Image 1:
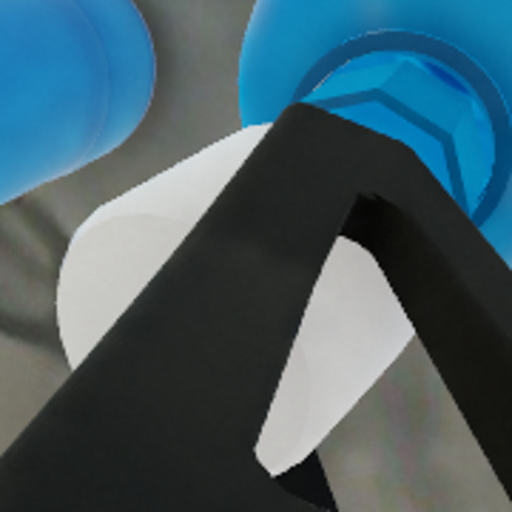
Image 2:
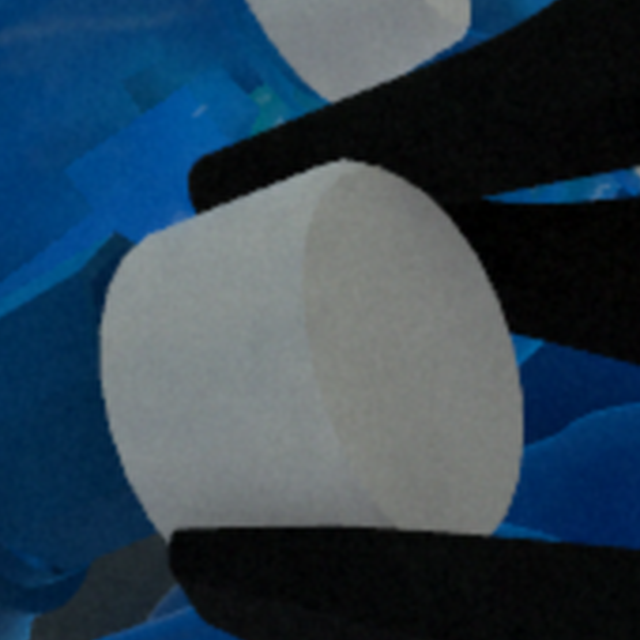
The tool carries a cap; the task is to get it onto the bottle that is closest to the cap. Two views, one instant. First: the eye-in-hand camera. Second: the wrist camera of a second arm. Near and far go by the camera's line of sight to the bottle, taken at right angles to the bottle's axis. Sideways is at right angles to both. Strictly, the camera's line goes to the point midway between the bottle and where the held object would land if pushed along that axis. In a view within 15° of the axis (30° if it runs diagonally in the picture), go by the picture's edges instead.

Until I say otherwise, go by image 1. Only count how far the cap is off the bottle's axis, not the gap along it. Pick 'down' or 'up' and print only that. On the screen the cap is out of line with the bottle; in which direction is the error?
down
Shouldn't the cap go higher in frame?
Yes
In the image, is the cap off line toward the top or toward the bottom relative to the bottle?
Toward the bottom
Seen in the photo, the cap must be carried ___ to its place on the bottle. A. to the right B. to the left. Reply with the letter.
A
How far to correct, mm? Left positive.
-5.3 mm
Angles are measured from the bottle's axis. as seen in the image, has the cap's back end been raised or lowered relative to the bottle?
it's been lowered.
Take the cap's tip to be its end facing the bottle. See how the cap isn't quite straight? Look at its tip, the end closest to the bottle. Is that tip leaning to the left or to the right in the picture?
Right
